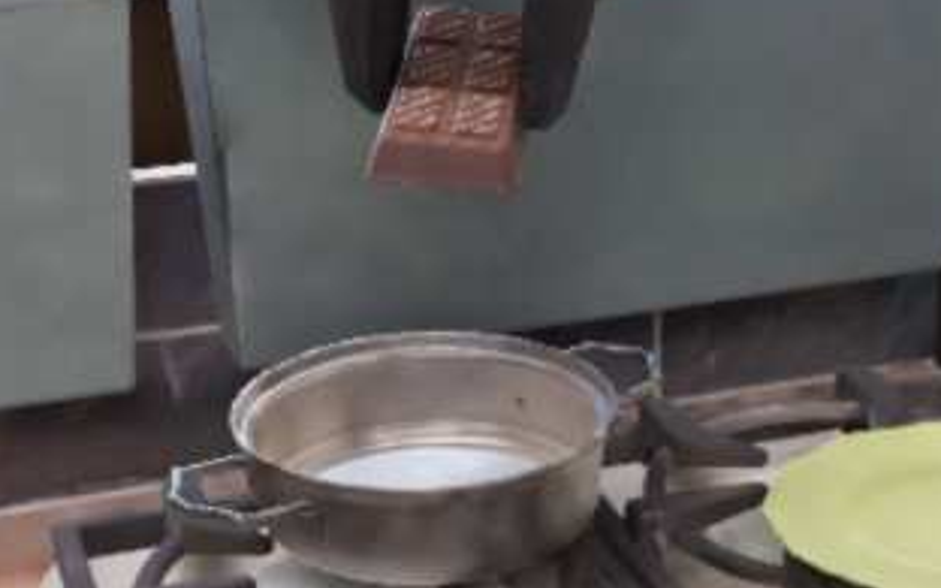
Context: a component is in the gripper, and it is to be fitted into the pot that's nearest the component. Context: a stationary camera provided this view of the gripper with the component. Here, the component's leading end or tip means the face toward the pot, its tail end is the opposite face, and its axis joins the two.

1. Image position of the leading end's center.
x=459, y=115
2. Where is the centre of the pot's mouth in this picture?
x=424, y=405
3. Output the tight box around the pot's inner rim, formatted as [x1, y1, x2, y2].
[236, 333, 611, 489]
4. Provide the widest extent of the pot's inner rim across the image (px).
376 px
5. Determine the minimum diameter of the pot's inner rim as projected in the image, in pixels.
154 px
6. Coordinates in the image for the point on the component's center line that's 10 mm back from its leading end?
x=461, y=76
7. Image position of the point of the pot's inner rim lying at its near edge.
x=425, y=489
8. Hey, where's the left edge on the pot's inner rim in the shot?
x=234, y=411
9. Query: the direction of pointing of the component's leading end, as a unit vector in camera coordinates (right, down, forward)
[-0.06, 0.75, 0.65]
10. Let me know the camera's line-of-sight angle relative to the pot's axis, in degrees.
66 degrees
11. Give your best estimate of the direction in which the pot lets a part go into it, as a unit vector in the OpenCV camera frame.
[0.01, 0.88, 0.47]
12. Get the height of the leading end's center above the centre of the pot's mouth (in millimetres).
78.4 mm
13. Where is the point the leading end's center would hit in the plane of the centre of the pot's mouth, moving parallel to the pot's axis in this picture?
x=469, y=423
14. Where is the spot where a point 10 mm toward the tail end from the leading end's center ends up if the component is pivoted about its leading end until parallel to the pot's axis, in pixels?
x=458, y=72
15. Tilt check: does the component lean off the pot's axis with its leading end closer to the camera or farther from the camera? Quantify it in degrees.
farther, 13 degrees
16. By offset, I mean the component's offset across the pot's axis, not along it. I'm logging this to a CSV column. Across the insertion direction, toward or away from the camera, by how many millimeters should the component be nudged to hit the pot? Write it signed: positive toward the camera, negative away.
-11.9
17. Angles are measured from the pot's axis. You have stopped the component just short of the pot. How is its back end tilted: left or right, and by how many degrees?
Right, 4°
